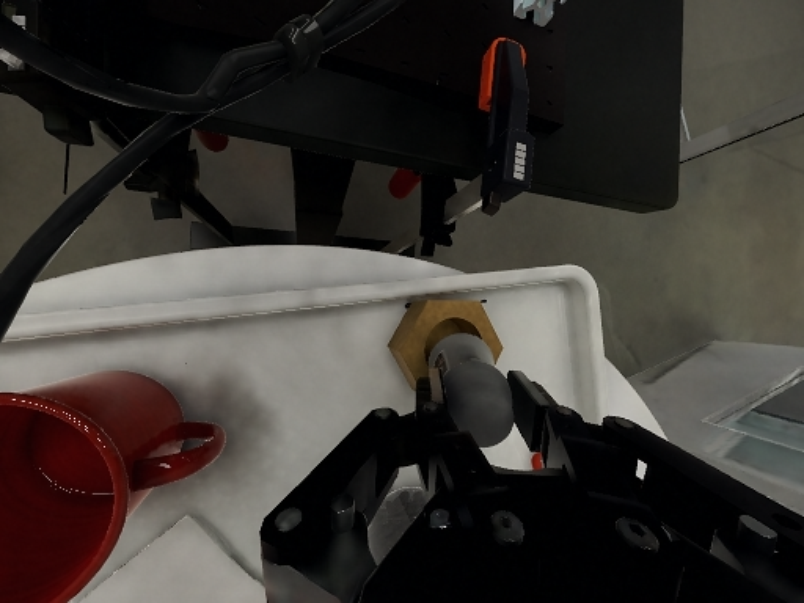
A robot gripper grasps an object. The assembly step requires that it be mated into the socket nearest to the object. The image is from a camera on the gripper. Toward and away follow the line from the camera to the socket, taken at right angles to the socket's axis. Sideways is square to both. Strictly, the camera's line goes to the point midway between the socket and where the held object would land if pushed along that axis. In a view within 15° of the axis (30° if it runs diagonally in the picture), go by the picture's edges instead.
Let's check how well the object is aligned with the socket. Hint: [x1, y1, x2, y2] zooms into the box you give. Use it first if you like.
[380, 230, 630, 480]
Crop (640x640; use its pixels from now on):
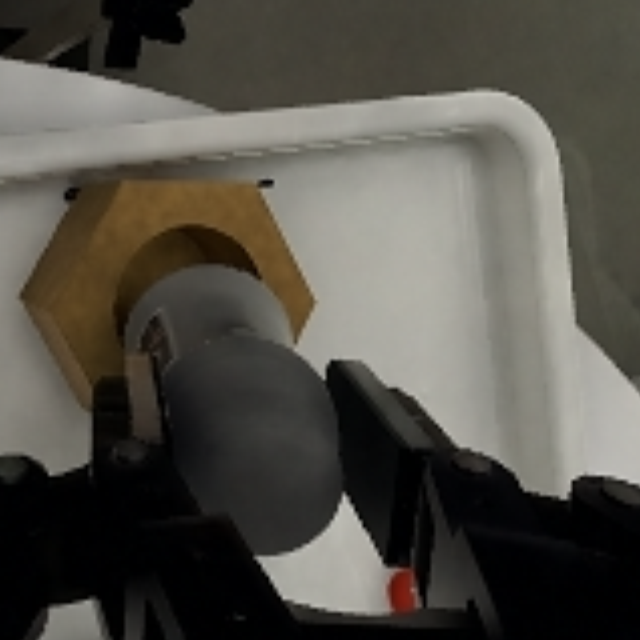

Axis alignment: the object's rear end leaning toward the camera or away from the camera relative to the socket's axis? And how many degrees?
14 degrees toward

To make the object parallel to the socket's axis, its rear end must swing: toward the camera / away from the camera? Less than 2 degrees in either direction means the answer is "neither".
Away

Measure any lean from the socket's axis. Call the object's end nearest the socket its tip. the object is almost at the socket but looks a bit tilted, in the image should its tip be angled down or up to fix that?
its tip should be angled down.

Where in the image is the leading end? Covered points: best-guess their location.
(206, 343)

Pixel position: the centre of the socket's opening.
(191, 307)

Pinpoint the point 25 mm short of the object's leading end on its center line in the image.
(222, 383)

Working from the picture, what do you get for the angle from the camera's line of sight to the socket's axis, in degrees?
28

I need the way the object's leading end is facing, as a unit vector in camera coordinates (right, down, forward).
[0.04, -0.17, 0.98]

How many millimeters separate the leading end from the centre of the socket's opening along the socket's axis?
10 mm

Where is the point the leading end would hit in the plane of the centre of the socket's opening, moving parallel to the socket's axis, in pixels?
(190, 336)

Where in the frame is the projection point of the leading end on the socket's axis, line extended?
(208, 312)

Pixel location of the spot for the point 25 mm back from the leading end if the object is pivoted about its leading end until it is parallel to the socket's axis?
(257, 362)
